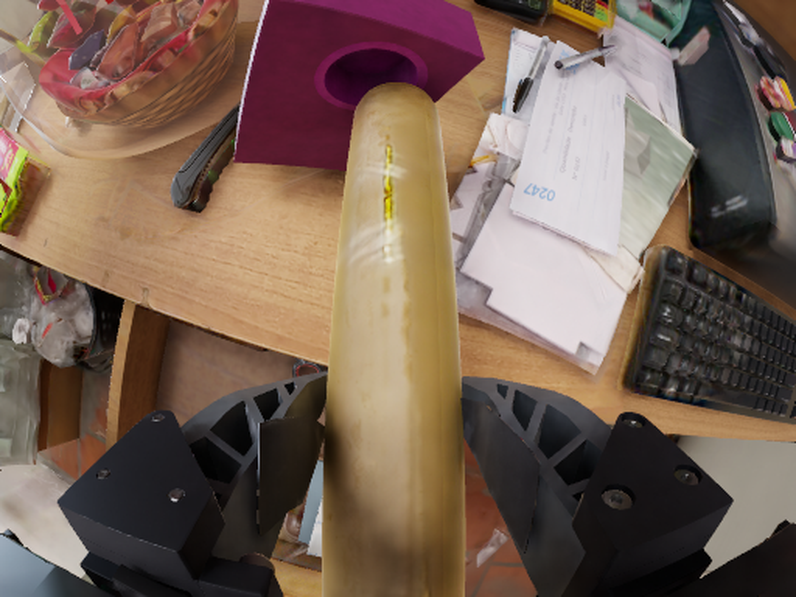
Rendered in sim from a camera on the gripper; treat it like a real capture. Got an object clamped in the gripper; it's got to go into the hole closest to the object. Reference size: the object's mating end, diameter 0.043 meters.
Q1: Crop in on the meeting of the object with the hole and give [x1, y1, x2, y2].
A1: [230, 0, 710, 480]
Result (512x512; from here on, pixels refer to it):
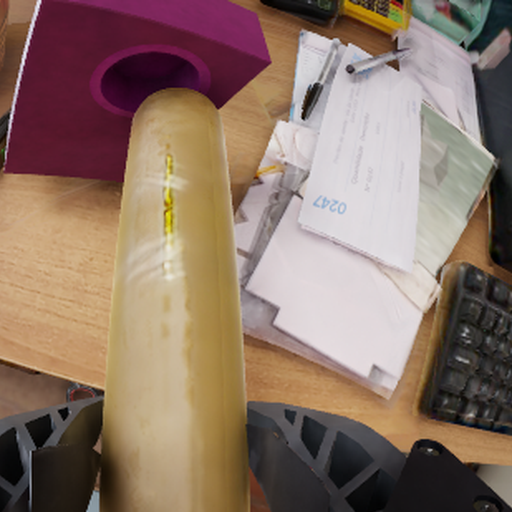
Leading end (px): (177, 121)
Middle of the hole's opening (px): (150, 85)
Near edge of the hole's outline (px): (146, 52)
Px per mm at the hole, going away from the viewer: 1.3
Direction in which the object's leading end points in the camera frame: [0.00, -0.92, 0.40]
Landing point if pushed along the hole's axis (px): (176, 107)

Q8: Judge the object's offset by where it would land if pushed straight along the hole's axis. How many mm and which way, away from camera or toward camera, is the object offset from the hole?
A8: 19.2 mm away from the camera.

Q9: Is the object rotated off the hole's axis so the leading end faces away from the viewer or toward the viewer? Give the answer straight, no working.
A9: Away

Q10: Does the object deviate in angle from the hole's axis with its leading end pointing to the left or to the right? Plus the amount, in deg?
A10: 4° right

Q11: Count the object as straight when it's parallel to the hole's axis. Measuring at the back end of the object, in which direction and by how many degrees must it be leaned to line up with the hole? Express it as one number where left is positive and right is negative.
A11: -4°
